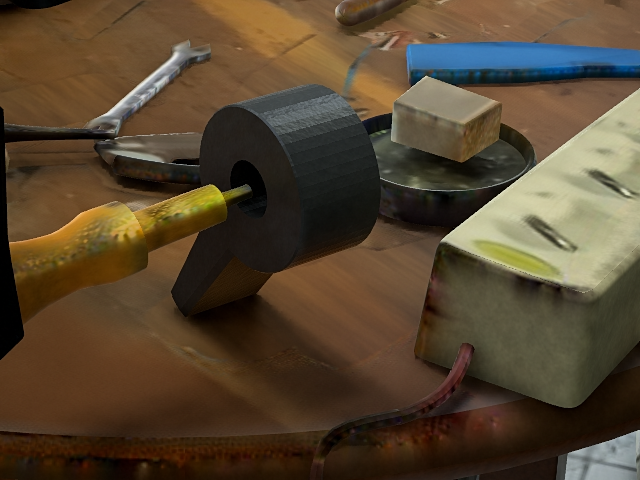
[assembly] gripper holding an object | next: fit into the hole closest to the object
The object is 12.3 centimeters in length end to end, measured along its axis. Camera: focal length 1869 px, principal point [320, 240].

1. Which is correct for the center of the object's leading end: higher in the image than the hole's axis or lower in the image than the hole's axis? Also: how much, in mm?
0 mm

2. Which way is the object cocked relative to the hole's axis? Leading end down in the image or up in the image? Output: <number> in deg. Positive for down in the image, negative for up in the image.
-3

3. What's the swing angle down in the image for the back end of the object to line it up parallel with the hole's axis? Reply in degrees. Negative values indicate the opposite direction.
-3

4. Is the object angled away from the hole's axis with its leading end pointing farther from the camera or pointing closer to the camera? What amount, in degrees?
closer, 4°

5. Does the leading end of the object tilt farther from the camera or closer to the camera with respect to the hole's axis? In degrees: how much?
closer, 4°

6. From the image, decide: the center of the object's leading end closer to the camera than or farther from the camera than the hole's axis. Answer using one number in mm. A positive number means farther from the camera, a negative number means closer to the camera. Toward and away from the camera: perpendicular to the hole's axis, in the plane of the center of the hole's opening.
0

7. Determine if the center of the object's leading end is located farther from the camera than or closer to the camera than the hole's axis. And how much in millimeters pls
0 mm

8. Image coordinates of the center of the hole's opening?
[248, 190]

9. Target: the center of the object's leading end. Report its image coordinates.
[248, 191]

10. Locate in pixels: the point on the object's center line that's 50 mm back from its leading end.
[96, 248]

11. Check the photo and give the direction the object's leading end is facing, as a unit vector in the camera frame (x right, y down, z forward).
[0.80, -0.32, 0.51]

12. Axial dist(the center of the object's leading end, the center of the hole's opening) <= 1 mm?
yes

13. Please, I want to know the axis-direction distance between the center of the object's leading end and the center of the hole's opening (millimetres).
0 mm

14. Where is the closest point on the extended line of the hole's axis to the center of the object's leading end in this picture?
[247, 190]

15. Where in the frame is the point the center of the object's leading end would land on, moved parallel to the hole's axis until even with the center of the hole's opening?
[249, 190]

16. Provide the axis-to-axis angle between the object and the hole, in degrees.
5°
